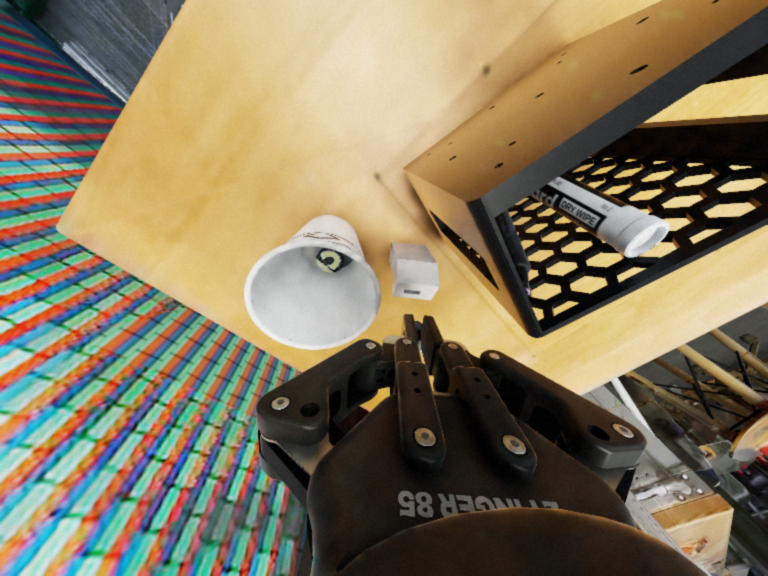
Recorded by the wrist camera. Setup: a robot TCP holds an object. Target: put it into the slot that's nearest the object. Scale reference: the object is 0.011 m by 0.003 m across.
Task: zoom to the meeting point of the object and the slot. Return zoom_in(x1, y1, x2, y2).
zoom_in(380, 270, 480, 370)
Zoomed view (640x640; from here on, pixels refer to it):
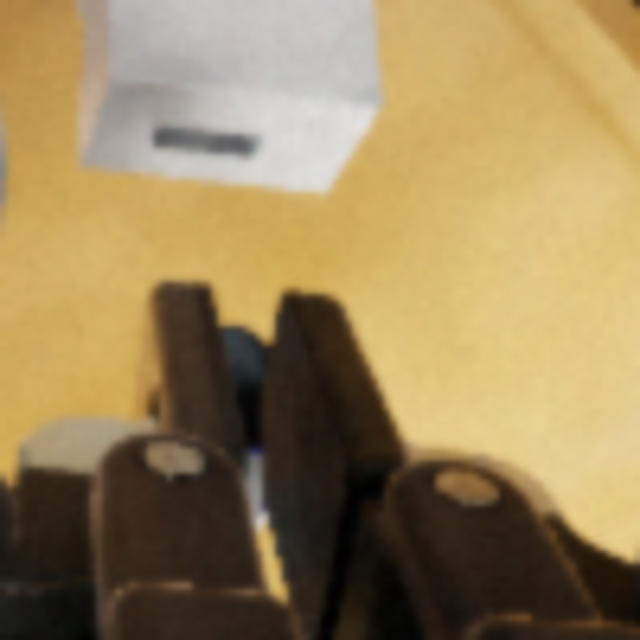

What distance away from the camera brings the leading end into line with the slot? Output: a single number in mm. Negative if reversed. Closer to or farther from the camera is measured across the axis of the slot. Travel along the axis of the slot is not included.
2

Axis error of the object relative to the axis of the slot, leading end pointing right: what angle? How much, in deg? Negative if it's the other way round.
3

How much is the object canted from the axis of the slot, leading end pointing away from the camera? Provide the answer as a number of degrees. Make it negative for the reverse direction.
4

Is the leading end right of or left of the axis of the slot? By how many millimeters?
Right, 2 mm

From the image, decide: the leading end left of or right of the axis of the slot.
Right

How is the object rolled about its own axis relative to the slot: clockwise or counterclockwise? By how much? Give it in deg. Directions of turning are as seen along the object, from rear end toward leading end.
Unclear from this view: probably between 1° clockwise and 30° counterclockwise. A closer look or another angle would help.

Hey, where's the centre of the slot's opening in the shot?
[205, 142]

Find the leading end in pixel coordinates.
[228, 329]

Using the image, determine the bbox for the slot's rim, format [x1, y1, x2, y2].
[148, 125, 263, 158]

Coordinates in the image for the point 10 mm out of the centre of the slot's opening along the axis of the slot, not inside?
[207, 213]

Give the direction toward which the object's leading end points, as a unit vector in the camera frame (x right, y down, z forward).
[0.11, -0.81, 0.58]

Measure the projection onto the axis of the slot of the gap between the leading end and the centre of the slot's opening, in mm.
26 mm

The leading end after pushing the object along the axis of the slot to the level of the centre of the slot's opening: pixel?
[222, 133]

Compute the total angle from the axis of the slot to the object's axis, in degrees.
5°
